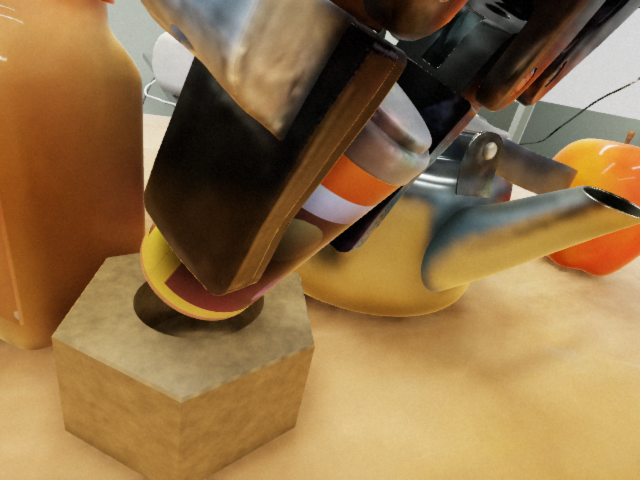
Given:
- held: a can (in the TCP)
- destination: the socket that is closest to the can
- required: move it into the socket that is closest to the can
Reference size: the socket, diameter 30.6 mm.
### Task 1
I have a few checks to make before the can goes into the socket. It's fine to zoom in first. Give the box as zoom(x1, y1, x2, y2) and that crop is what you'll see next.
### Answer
zoom(30, 160, 310, 440)
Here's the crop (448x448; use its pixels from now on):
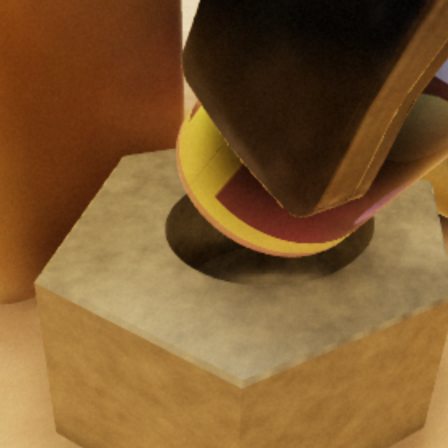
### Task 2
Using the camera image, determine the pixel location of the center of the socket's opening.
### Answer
(275, 219)
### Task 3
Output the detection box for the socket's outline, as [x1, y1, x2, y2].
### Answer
[166, 169, 373, 285]
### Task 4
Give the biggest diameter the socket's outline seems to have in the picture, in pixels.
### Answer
208
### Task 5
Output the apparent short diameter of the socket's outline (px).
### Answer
117
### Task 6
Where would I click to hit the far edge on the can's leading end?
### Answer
(292, 108)
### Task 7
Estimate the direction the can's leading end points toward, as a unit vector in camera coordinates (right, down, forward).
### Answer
[-0.66, 0.54, 0.53]
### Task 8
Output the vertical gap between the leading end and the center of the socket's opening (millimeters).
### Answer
10.1
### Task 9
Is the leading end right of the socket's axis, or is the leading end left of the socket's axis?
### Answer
left
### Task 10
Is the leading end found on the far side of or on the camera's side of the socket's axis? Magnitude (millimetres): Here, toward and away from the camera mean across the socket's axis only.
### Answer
2.8 mm to the camera's side
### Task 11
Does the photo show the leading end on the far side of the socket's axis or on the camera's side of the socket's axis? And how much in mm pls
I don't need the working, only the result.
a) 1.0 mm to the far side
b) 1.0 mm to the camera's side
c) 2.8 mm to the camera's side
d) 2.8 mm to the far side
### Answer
c
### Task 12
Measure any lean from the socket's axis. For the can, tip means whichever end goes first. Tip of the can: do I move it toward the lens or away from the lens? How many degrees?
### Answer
Toward the lens, 24°
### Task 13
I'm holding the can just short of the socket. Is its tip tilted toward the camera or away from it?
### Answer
Away from the camera.
